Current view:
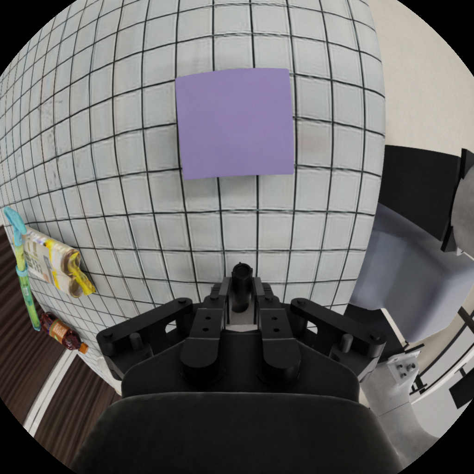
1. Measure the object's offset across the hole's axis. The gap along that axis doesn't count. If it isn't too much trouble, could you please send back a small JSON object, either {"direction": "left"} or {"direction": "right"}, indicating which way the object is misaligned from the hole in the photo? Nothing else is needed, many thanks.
{"direction": "right"}
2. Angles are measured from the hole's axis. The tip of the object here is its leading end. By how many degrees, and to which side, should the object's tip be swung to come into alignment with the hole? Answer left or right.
3.8 degrees, right
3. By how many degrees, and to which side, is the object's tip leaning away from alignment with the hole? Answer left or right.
3.8 degrees, left
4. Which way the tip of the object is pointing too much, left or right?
It points too much to the left.
